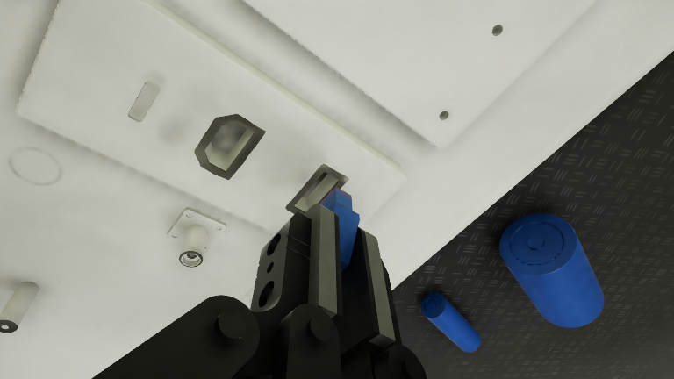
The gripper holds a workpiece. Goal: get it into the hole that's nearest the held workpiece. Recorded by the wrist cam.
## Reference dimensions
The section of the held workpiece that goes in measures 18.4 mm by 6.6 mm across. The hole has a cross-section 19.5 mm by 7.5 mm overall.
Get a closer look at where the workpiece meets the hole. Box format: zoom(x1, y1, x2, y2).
zoom(260, 120, 400, 260)
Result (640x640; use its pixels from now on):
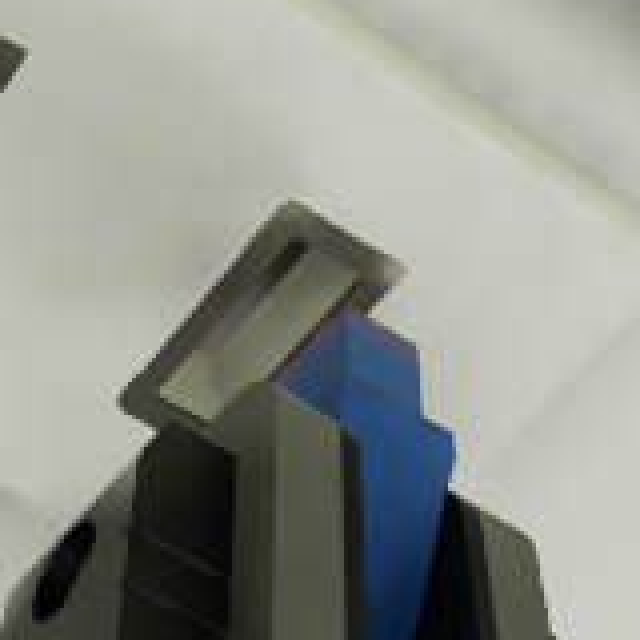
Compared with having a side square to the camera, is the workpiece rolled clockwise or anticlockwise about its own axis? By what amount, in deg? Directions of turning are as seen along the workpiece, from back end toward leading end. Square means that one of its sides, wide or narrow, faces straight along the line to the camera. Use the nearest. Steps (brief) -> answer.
Across its leading end, its midline runs from [272, 382] to [343, 422]
Square to the camera, that would run from [263, 402] to [352, 403]
So it's rolled about 36° clockwise
=> 36 deg clockwise
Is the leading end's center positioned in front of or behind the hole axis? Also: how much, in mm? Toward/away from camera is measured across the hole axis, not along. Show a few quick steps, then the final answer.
Leading end at [307, 402], hole at [257, 338]
Gap along the axis ≈ 14.5 mm
Pushed straight in, it lands at [284, 289]
Its miss has a component of 42.8 px toward the viewer
Scale that way ≈ 9.91 px/mm
Offset = 42.8 / 9.91 = 4.3 mm
=> 4.3 mm in front
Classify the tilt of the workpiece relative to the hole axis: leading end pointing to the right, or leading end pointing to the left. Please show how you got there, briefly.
Leading end at [307, 402]
10 mm back along its center line: [306, 498]
If it were straight, that would be at [326, 493]
The difference has a component of 20.5 px to the left
At about 14.34 px/mm, that's 20.5 / 14.34 = 1.4 mm
Its back end leans asin(1.4 / 10) = 8° that way, so its leading end points to the right
=> Right
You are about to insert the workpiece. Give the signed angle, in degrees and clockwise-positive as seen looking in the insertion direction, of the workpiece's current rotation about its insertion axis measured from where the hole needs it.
-2°
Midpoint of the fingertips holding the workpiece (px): [306, 611]
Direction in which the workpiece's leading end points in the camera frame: [-0.01, -0.62, 0.78]
